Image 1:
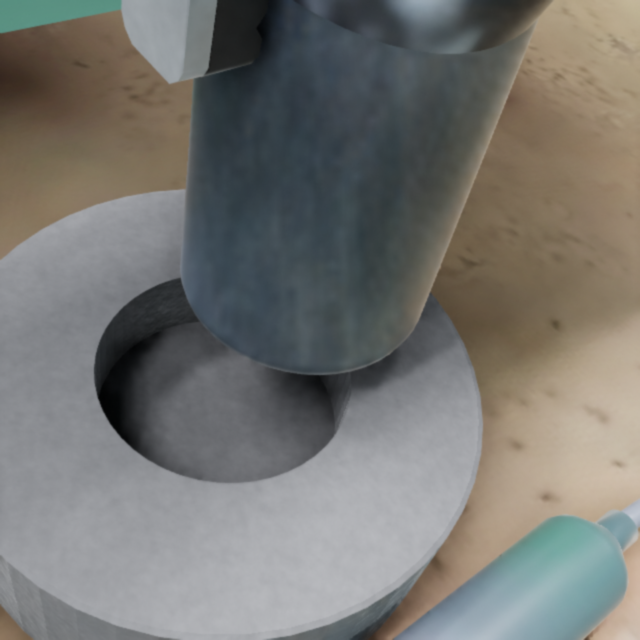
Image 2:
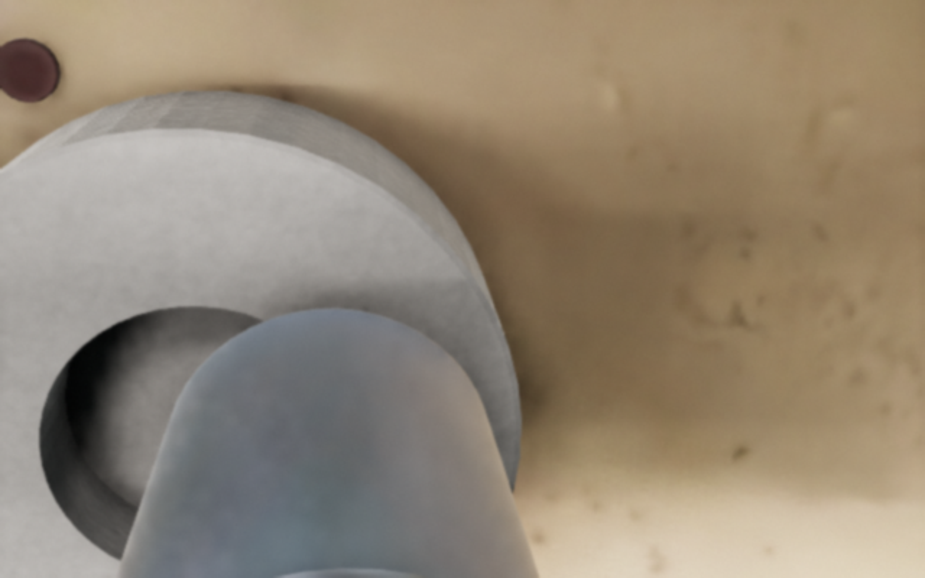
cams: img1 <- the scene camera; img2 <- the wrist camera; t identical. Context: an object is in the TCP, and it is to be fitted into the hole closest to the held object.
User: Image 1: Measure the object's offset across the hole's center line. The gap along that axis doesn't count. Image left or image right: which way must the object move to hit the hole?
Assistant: Image left
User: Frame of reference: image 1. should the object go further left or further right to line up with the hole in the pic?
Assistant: further left
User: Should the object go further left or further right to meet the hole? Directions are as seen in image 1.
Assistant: left
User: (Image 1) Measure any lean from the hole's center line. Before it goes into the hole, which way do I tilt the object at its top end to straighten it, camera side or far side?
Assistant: Camera side
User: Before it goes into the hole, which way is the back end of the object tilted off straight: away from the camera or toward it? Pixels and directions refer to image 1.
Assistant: The back end is tilted 2° away from the camera.
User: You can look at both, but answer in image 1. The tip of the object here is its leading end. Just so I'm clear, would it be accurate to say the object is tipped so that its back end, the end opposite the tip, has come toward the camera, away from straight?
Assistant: No
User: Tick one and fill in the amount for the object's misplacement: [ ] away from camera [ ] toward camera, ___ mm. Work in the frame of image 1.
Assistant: Away from camera, 22 mm
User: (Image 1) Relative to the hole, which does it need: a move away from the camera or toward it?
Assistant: toward
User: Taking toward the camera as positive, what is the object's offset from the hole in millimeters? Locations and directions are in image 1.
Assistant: -22 mm
